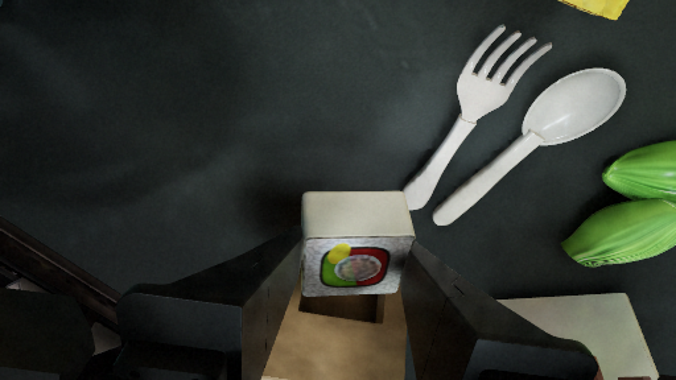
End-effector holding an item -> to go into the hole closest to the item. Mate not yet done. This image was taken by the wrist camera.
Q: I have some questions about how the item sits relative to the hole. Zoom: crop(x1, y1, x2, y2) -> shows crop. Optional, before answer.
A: crop(230, 170, 420, 360)
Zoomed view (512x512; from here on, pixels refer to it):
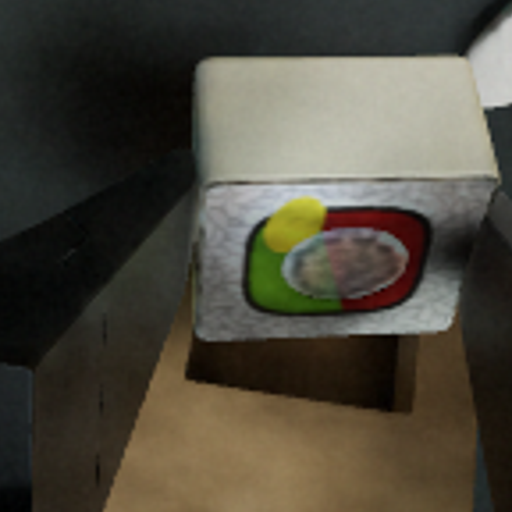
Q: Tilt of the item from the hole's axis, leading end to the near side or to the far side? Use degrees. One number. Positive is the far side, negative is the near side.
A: -12
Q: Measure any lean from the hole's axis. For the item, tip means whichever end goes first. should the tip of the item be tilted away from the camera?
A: yes
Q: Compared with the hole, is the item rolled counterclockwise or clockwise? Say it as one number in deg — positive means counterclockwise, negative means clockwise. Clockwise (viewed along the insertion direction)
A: 11
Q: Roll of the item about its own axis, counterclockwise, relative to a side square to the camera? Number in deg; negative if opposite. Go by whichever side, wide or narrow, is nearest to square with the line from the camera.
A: 13
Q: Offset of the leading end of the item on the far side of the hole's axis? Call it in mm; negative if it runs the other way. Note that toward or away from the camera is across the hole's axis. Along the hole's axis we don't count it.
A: -3
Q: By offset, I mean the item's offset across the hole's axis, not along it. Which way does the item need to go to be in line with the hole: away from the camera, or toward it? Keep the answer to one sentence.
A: It needs to go away from the camera.
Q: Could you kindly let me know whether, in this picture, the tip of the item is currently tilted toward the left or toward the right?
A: The tip is tilted toward the right.
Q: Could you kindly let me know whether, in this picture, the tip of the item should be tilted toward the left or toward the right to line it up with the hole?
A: The tip should be tilted toward the left.
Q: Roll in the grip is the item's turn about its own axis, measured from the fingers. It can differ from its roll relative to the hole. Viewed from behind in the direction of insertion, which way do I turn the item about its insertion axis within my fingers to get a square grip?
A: Clockwise
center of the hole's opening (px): (306, 331)
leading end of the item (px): (315, 274)
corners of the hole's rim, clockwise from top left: (205, 250), (422, 284), (412, 416), (183, 380)
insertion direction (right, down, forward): [-0.11, 0.51, 0.86]
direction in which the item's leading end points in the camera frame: [-0.07, 0.69, 0.72]
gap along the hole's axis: 32 mm
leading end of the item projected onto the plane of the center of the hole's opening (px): (292, 341)
